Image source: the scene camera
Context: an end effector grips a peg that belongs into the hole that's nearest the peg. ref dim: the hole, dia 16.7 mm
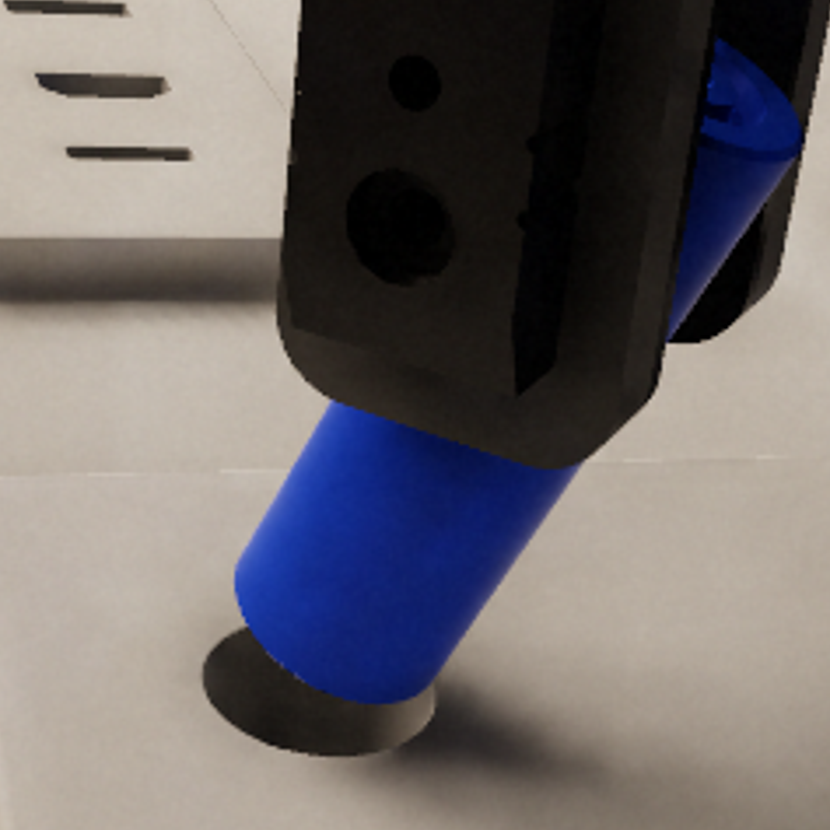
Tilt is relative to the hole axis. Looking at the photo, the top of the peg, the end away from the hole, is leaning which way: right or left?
right
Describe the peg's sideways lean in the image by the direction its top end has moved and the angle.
Right, 19°
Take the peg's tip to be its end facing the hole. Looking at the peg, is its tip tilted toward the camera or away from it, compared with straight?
away
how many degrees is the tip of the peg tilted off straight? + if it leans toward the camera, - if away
-9°
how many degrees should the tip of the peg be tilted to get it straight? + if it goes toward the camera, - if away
+9°
